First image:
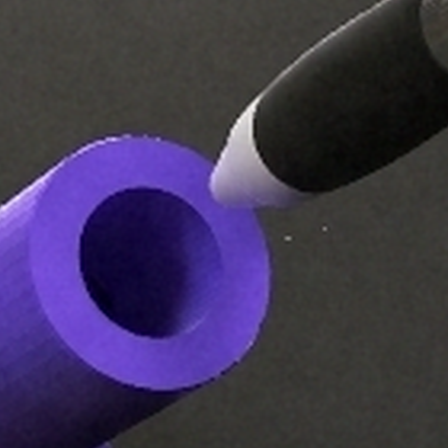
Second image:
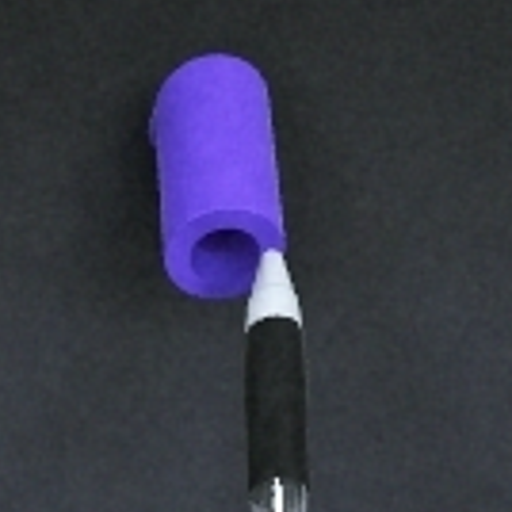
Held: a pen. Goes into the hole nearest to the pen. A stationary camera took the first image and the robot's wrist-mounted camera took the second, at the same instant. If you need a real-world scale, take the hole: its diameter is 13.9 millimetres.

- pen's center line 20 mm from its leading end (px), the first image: [315, 129]
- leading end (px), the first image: [229, 186]
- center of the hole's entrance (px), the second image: [224, 255]
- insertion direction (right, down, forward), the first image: [-0.38, 0.24, 0.89]
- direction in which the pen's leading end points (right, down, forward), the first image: [-0.33, 0.21, 0.92]
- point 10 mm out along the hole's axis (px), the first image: [196, 232]
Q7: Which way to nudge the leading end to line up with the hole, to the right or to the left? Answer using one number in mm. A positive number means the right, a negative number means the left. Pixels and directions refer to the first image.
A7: -6
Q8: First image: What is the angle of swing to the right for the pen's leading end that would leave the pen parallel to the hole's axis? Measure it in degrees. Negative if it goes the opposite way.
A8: -3
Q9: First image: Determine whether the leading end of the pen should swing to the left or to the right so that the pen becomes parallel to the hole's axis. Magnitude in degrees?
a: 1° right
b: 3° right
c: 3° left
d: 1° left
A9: c
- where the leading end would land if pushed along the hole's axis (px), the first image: [213, 197]
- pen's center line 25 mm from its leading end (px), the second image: [274, 362]
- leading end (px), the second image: [271, 256]
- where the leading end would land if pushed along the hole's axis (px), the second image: [269, 242]
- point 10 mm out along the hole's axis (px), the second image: [227, 296]
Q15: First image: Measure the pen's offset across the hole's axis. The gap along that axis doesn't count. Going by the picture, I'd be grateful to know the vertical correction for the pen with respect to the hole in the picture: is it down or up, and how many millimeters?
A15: Down, 7 mm
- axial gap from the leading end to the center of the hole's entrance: 4 mm
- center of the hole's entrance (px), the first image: [151, 262]
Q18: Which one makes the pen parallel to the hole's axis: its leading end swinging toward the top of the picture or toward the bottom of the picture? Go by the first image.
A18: down
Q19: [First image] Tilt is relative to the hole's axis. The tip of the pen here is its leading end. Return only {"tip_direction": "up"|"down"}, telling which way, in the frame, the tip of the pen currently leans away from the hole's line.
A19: {"tip_direction": "up"}
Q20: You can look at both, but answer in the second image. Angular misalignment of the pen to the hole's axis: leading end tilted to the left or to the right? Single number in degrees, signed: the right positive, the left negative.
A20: 3
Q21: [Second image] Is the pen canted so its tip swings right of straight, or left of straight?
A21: Right
